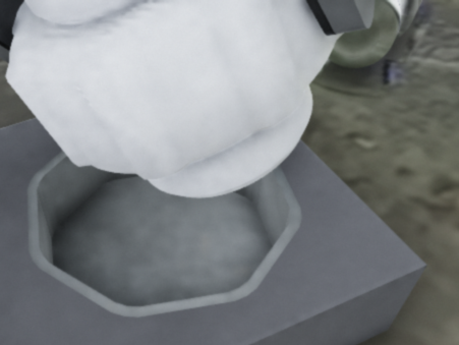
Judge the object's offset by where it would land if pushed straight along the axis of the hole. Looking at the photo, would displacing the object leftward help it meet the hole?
Yes
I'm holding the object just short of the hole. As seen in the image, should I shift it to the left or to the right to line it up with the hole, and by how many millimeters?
To the left, 16.4 mm
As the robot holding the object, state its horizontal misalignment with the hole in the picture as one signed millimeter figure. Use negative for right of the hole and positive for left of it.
-16.4 mm
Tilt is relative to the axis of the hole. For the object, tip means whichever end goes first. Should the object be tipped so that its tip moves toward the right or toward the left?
Its tip should move toward the left.
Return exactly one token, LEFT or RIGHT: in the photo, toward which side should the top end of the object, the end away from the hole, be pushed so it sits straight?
RIGHT
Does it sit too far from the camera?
Yes.
